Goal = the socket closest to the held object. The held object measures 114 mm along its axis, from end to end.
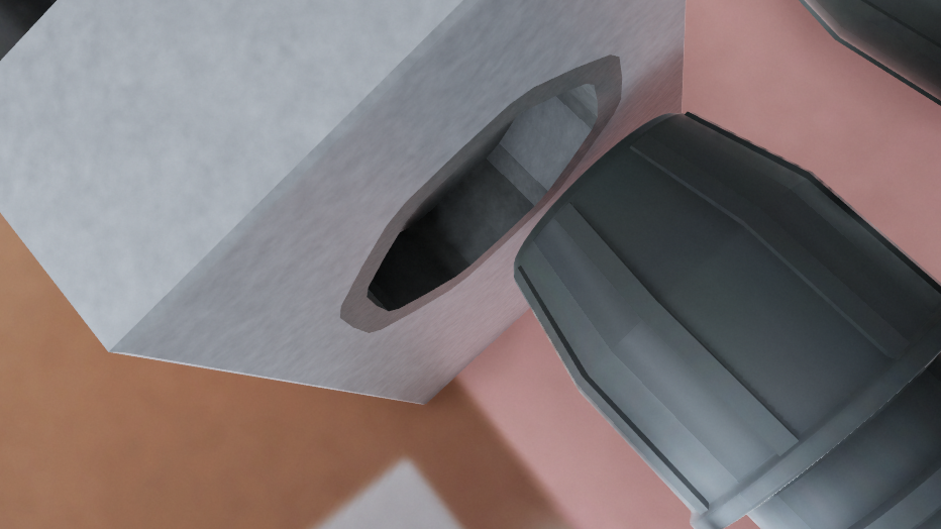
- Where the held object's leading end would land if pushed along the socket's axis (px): x=566, y=169
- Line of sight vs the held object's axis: 78.9 degrees
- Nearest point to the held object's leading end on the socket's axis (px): x=513, y=232
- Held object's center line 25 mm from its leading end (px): x=717, y=314
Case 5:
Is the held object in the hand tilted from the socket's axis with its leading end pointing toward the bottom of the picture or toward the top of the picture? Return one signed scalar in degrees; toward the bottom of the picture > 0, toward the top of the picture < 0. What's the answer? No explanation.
0.0
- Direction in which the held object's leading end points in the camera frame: [-0.63, -0.71, 0.31]
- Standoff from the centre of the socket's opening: 6 mm
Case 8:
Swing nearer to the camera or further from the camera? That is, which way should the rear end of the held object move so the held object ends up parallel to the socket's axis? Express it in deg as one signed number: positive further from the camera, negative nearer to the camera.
-0.8
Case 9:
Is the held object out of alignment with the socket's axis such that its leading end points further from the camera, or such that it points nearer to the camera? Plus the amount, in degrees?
0.8 degrees nearer
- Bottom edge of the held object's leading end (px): x=509, y=275
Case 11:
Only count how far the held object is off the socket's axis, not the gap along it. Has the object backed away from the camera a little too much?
Yes
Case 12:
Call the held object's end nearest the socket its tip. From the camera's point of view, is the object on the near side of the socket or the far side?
The far side.
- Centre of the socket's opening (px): x=485, y=204
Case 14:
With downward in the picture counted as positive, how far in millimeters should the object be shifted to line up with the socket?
+12 mm
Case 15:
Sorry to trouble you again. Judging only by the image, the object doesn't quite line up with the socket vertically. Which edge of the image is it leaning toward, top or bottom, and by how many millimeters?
Top, 12 mm
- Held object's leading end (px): x=593, y=194
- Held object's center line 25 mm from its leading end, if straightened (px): x=717, y=314
